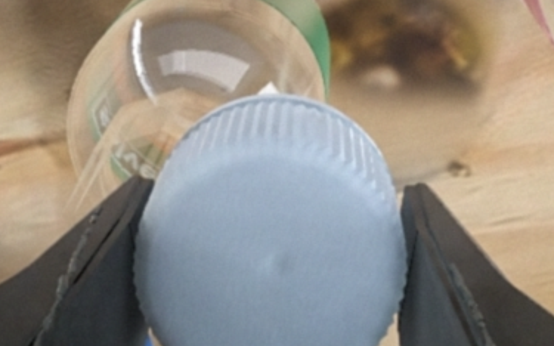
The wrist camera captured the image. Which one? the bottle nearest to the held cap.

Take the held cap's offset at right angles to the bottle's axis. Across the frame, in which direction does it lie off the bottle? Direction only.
right
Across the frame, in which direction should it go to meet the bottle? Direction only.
left
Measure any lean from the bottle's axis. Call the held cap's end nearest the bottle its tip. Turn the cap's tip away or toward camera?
toward
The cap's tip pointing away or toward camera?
away
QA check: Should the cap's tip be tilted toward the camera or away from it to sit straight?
The tip should be tilted 5.0° toward the camera.
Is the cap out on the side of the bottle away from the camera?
No
